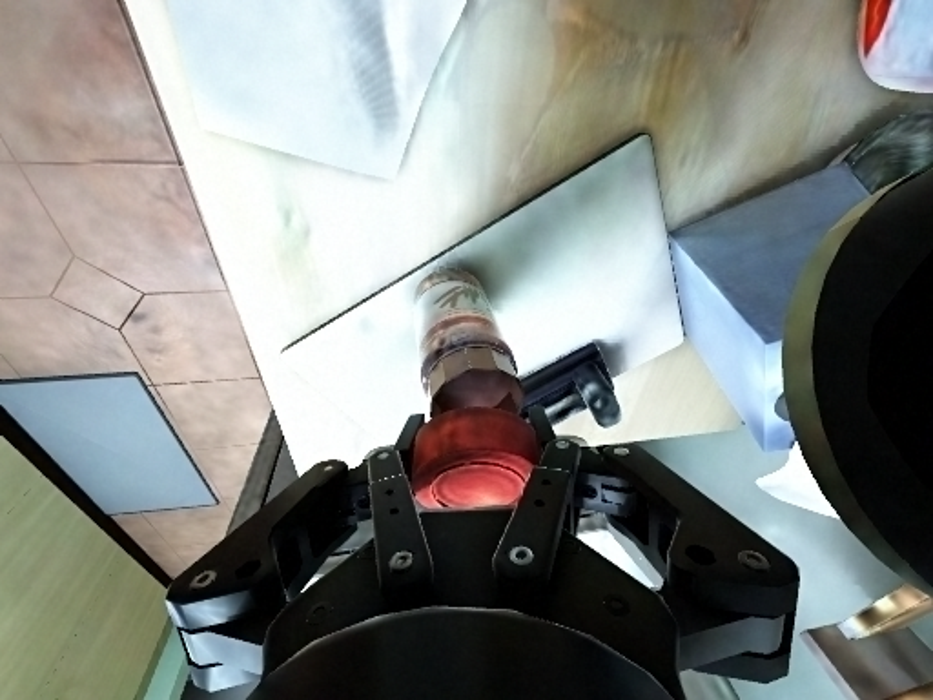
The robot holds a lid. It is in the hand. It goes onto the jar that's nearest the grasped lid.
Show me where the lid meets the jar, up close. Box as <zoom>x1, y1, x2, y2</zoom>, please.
<zoom>360, 350, 580, 570</zoom>
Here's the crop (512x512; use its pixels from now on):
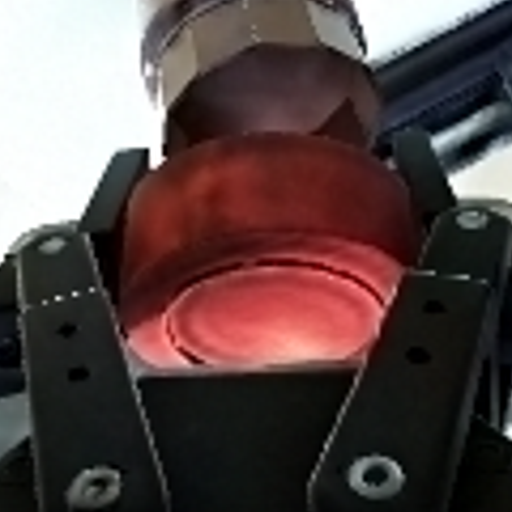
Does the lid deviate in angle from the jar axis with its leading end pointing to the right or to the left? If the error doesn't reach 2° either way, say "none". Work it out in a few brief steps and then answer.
Leading end at (270, 227)
20 mm back along its center line: (273, 324)
If it were straight, that would be at (292, 319)
The difference has a component of 19.9 px to the left
At about 5.82 px/mm, that's 19.9 / 5.82 = 3.4 mm
Its back end leans asin(3.4 / 20) = 10° that way, so its leading end points to the right
=> right
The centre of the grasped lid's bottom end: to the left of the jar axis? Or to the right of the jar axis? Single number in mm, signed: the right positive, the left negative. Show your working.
Leading end at (270, 227), jar at (274, 129)
Gap along the axis ≈ 23.6 mm
Pushed straight on, it lands at (248, 140)
Its miss has a component of 27.5 px to the left
Scale that way ≈ 4.69 px/mm
Offset = 27.5 / 4.69 = 5.9 mm
=> -5.9
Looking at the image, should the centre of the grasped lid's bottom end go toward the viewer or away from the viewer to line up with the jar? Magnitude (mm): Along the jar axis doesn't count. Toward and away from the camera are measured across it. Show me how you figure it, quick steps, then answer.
Leading end at (270, 227), jar at (274, 129)
Gap along the axis ≈ 23.6 mm
Pushed straight on, it lands at (248, 140)
Its miss has a component of 4.2 px away from the viewer
Scale that way ≈ 3.27 px/mm
Offset = 4.2 / 3.27 = 1.3 mm
=> toward, 1.3 mm
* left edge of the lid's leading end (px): (130, 243)
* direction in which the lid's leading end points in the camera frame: [-0.01, -0.63, 0.78]
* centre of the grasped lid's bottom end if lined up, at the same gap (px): (298, 215)
